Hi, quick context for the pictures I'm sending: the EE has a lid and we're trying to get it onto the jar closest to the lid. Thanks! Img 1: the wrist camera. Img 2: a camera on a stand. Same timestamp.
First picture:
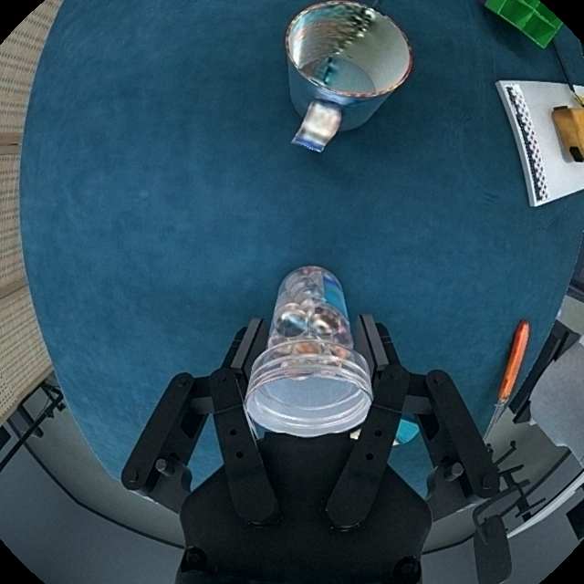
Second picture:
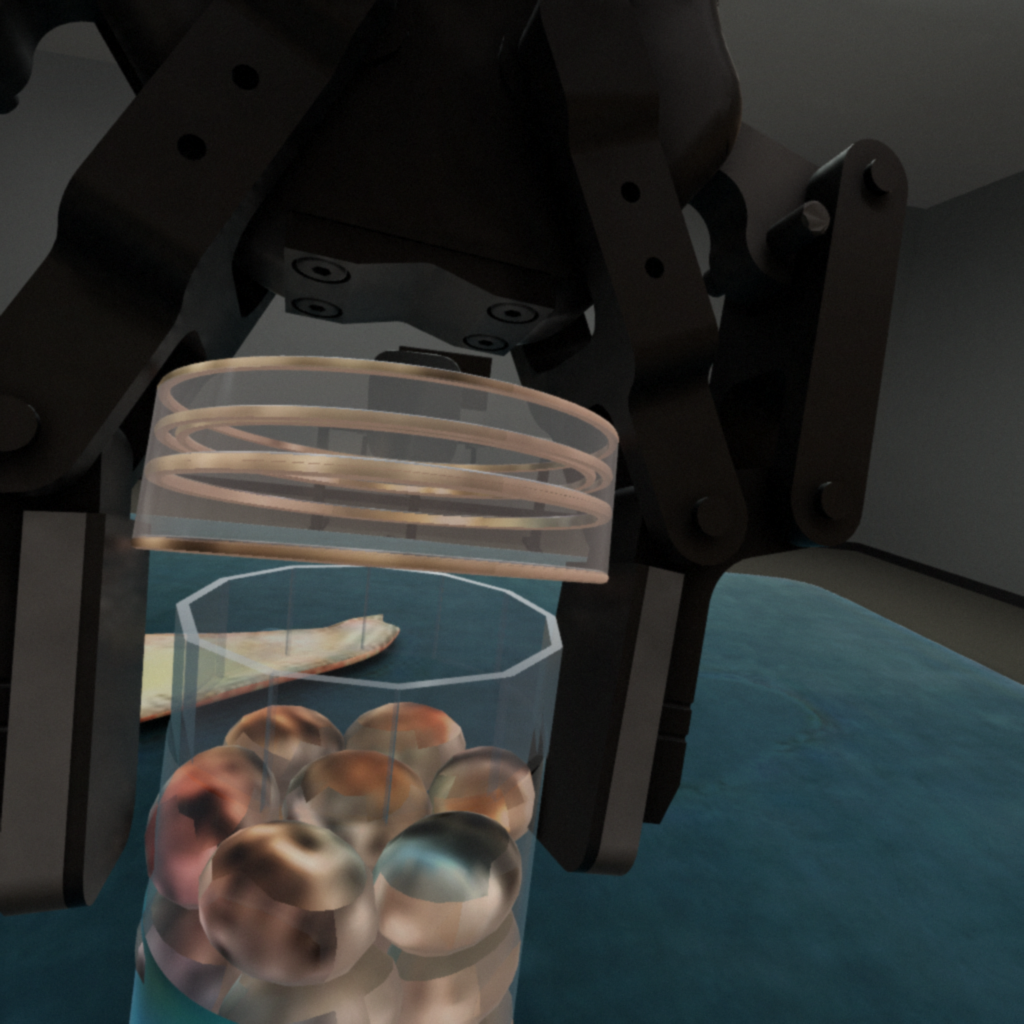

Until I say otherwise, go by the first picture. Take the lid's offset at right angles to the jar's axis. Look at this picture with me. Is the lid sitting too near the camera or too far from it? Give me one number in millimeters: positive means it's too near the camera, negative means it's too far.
+5 mm
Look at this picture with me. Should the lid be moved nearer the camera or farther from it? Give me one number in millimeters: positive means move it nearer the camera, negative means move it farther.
-5 mm
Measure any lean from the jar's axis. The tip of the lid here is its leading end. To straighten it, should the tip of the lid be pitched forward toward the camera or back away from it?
The tip should be pitched back away from the camera.
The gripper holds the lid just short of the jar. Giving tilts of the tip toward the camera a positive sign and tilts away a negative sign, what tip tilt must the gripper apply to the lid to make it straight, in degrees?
-14°
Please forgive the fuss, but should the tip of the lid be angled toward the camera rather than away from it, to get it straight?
No
